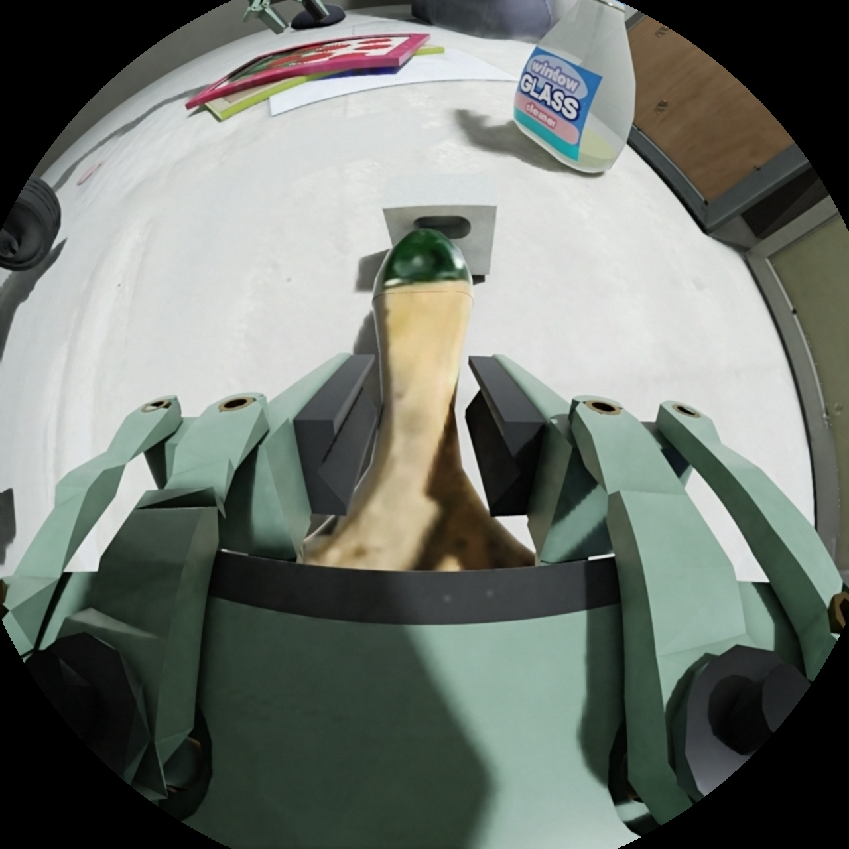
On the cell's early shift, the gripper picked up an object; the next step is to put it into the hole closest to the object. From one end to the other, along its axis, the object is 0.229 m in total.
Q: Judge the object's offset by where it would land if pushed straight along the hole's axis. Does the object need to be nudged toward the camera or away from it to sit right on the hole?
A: Toward it
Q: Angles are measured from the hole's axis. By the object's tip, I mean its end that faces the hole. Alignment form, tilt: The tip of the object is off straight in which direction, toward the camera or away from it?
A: The tip is off straight by 3.5° away from the camera.
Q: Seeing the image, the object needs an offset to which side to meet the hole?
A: The right
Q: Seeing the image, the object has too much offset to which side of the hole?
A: The left
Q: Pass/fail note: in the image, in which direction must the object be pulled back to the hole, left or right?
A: Right
